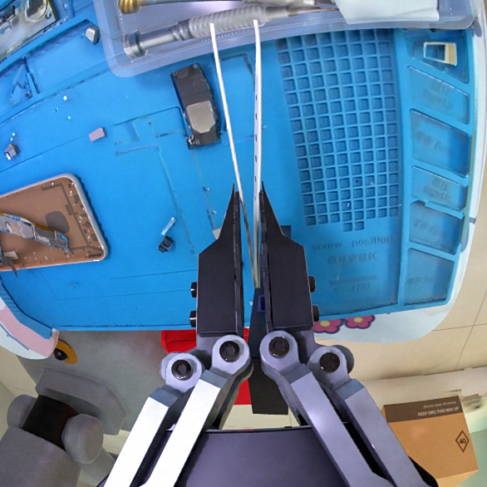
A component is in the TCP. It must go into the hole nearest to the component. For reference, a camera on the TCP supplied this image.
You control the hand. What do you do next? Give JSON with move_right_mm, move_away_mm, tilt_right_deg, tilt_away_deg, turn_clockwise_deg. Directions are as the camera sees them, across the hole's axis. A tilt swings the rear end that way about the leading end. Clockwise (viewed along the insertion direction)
{"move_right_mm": 3.6, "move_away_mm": -1.5, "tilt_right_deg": 0, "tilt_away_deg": -1, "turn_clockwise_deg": 12}
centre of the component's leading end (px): (256, 283)
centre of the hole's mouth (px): (265, 303)
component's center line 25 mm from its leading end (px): (252, 236)
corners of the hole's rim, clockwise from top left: (260, 296), (271, 296), (270, 310), (258, 310)
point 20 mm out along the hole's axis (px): (263, 270)
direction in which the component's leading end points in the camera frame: [0.07, 0.83, 0.56]
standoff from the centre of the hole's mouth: 12 mm
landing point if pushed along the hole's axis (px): (257, 301)
